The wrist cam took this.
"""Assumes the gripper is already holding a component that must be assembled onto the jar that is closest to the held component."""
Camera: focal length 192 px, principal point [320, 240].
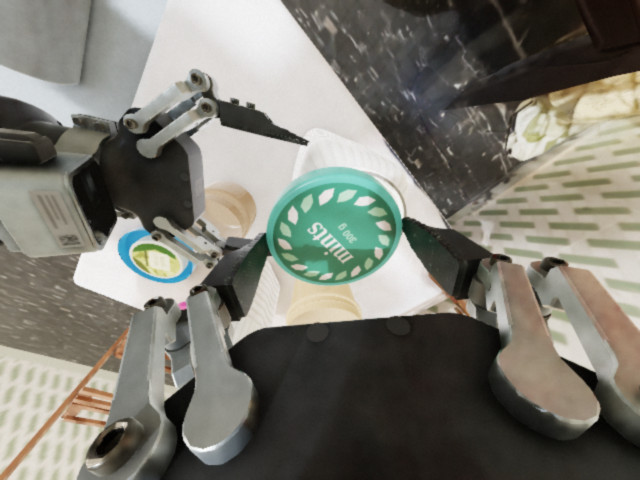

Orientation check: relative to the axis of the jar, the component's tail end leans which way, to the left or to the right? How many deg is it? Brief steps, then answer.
Leading end at [332, 231]
10 mm back along its center line: [334, 239]
If it were straight, that would be at [334, 238]
The difference has a component of 0.4 px to the left
At about 1.52 px/mm, that's 0.4 / 1.52 = 0.3 mm
Its tail end leans asin(0.3 / 10) = 2° that way, so its leading end points to the right
Answer: left, 2°
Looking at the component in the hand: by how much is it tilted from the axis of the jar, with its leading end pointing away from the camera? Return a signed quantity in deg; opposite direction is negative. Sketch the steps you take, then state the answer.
If it were straight, the component would be seen about 30° from end-on
It's seen about 34° from end-on
Its tail end leans 34 - 30 = 4° further from the camera, so its leading end points nearer to the camera
Answer: -4
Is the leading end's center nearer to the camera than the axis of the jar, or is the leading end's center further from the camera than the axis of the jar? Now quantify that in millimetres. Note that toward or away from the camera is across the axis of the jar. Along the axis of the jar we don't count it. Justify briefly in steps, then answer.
Leading end at [332, 231], jar at [352, 227]
Gap along the axis ≈ 16.5 mm
Pushed straight on, it lands at [330, 220]
Its miss has a component of 12.7 px nearer to the camera
Scale that way ≈ 1.12 px/mm
Offset = 12.7 / 1.12 = 11.3 mm
Answer: nearer, 11.3 mm
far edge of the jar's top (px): [363, 266]
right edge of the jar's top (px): [407, 209]
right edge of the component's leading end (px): [396, 212]
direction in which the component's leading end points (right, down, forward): [-0.05, -0.59, 0.80]
